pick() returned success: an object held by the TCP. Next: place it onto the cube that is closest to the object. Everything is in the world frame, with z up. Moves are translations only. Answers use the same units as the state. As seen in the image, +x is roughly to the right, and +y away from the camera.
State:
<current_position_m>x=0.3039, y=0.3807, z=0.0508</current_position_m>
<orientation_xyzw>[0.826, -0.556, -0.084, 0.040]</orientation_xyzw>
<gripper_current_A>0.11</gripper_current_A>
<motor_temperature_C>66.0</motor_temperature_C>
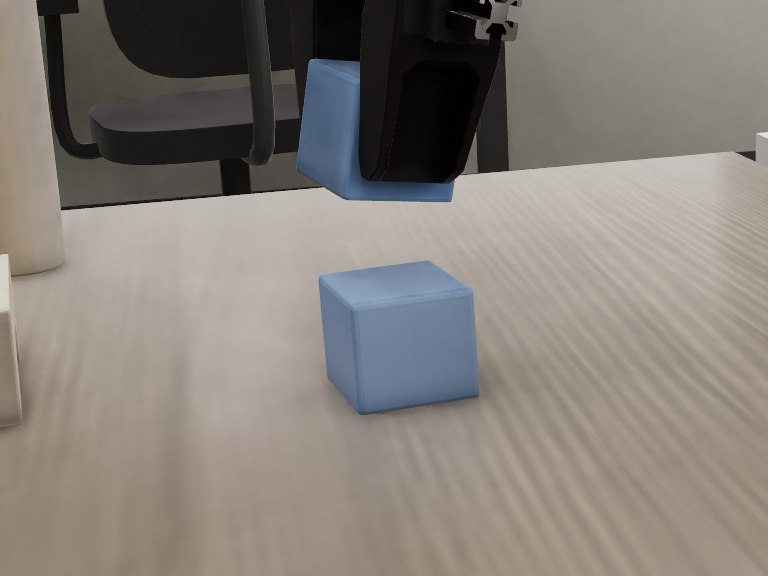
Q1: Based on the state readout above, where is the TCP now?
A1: x=0.3039, y=0.3807, z=0.0508
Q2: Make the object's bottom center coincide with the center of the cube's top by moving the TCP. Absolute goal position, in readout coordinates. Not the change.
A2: x=0.3068, y=0.3656, z=0.0314
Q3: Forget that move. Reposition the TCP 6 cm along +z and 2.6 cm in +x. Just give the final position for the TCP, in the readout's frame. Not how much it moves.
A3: x=0.3299, y=0.3807, z=0.1108
